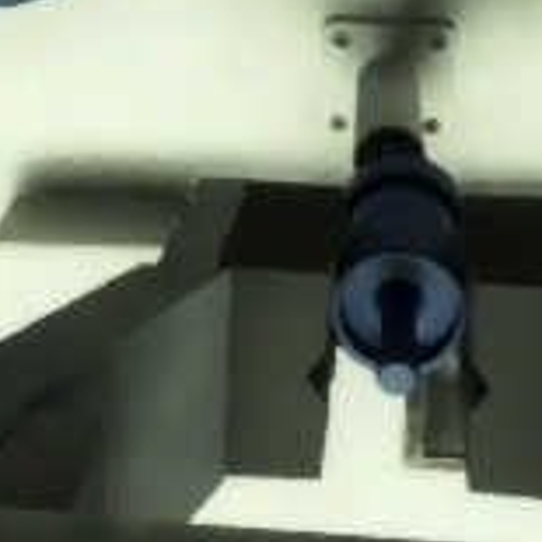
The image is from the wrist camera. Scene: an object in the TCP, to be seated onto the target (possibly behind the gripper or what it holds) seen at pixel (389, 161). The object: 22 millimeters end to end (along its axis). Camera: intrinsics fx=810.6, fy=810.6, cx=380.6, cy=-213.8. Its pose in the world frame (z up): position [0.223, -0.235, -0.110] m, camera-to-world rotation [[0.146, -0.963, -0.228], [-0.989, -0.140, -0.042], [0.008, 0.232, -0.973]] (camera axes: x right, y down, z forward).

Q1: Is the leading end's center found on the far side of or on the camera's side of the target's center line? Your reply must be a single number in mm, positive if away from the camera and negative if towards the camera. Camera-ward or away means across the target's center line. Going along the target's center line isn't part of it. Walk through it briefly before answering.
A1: Leading end at (402, 212), target at (389, 161)
Gap along the axis ≈ 2.1 mm
Pushed straight on, it lands at (401, 199)
Its miss has a component of 38.1 px away from the camera
Scale that way ≈ 7.52 px/mm
Offset = 38.1 / 7.52 = 5.1 mm
=> 5.1

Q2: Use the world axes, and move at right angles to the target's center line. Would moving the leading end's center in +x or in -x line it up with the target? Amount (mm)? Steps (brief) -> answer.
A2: Move right ≈ -1.2 mm, along [0.18, -0.98, 0.00]
Move away from the camera ≈ -5.1 mm, along [-0.98, -0.18, 0.00]
x: -1.2 × 0.18 + -5.1 × -0.98 = 4.8 mm
=> 4.8 mm +x

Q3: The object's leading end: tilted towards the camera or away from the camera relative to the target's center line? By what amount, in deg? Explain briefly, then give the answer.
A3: If it were straight, the object would be seen about 41° from end-on
It's seen about 34° from end-on
Its rear end leans 41 - 34 = 7° towards the camera, so its leading end points away from the camera
=> 7° away

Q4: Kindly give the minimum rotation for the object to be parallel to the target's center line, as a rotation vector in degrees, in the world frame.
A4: [4, -6, 0]

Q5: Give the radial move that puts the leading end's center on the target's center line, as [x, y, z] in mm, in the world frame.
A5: [4.8, 2.1, 0.0]

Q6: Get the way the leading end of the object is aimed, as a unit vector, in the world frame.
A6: [-0.11, -0.07, -0.99]

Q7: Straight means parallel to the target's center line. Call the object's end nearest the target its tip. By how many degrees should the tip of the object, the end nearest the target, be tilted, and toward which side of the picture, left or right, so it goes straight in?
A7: 3° to the left
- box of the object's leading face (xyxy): [337, 152, 467, 272]
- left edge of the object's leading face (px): (337, 213)
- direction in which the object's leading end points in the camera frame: [0.05, -0.11, 0.99]
